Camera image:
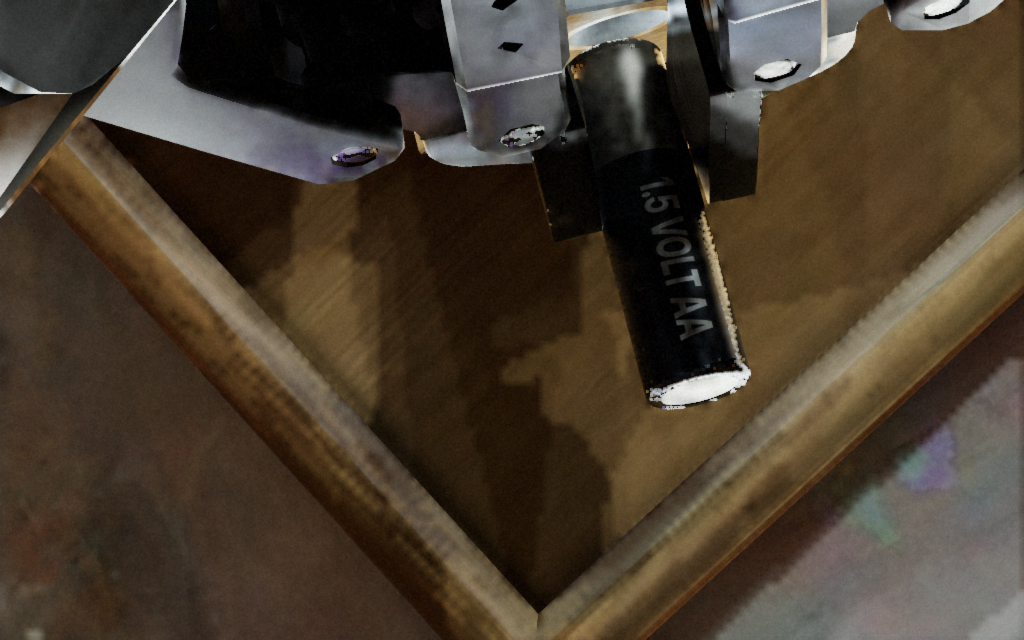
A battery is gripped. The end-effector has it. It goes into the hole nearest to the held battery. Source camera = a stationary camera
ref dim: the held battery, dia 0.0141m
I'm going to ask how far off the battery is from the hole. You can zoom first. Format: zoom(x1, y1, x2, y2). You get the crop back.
zoom(330, 0, 800, 470)
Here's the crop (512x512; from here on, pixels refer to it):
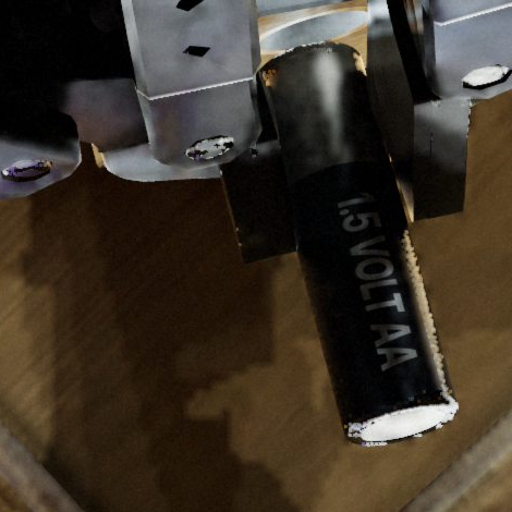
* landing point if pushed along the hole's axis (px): [298, 36]
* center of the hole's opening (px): [313, 31]
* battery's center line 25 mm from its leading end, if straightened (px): [355, 247]
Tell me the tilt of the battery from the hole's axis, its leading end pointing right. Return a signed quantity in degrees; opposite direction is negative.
0.0
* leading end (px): [304, 59]
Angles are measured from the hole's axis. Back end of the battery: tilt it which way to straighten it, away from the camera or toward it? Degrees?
Away from the camera, 14.9°
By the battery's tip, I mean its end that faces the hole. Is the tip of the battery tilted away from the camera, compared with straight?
Yes
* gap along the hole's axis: 0.3 cm
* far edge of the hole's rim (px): [316, 43]
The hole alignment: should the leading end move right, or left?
right
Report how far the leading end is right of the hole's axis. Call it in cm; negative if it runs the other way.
-0.2
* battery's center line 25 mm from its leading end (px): [351, 235]
